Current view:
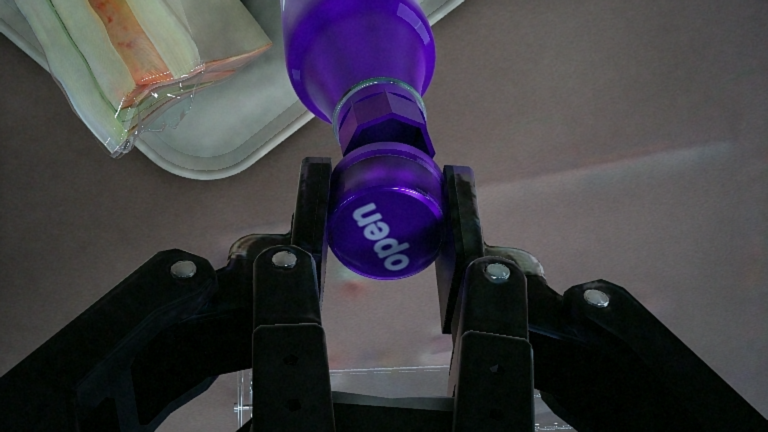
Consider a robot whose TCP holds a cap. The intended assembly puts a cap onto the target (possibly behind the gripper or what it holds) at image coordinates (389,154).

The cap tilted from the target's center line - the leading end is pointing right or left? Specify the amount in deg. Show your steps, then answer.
Leading end at (387, 193)
10 mm back along its center line: (386, 217)
If it were straight, that would be at (393, 216)
The difference has a component of 6.3 px left
At about 4.27 px/mm, that's 6.3 / 4.27 = 1.5 mm
Its back end leans asin(1.5 / 10) = 9° that way, so its leading end points right
Final answer: 9° right

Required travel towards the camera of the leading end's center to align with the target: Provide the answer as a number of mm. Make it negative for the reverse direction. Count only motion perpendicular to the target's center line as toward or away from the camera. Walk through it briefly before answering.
Leading end at (387, 193), target at (389, 154)
Gap along the axis ≈ 13.2 mm
Pushed straight on, it lands at (379, 166)
Its miss has a component of 8.3 px farther from the camera
Scale that way ≈ 3.3 px/mm
Offset = 8.3 / 3.3 = 2.5 mm
Final answer: 2.5
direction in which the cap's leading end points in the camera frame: [0.01, -0.58, 0.82]
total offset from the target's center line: 4.1 mm
